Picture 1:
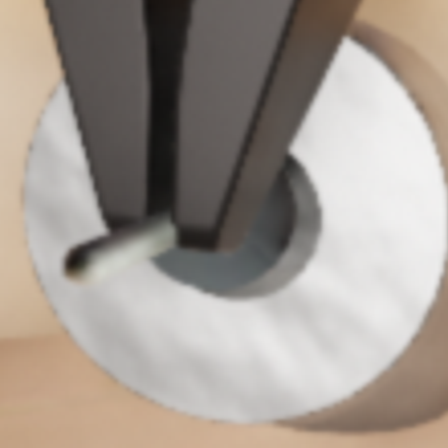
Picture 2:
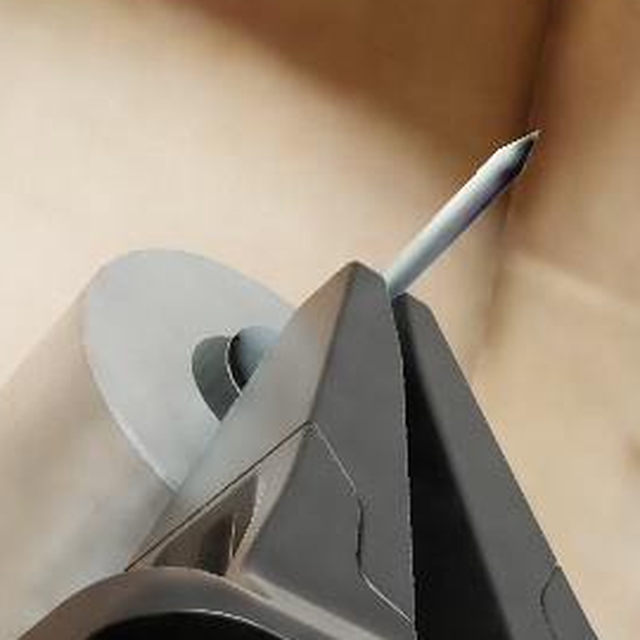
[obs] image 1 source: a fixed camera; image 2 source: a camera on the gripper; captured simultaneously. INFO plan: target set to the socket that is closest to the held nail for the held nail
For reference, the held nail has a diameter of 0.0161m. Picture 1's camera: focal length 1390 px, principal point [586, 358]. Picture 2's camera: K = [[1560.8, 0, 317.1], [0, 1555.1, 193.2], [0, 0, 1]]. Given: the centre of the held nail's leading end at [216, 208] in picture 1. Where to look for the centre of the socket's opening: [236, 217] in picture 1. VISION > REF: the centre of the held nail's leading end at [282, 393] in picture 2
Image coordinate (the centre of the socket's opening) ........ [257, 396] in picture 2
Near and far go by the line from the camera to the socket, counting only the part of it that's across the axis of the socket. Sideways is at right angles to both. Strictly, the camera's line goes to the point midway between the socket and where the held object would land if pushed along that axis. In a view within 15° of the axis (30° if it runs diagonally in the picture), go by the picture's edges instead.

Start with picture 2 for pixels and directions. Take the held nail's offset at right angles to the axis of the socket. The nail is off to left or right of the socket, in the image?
Right
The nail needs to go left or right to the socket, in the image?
Left
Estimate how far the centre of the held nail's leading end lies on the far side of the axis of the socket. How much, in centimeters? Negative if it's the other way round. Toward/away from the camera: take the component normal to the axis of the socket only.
-0.02
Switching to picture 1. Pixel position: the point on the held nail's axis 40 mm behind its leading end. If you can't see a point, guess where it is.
[76, 271]
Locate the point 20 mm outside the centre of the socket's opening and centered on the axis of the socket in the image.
[182, 241]
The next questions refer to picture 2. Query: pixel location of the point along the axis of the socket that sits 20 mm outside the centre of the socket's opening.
[372, 275]
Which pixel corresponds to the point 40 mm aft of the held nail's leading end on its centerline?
[530, 132]
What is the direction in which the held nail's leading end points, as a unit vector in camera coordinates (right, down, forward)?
[-0.61, 0.68, 0.40]
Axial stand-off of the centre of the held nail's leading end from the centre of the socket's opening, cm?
0.27 cm
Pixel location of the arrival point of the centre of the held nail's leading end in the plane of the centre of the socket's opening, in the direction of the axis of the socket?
[267, 408]
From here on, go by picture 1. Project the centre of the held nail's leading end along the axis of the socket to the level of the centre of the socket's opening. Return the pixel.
[223, 206]
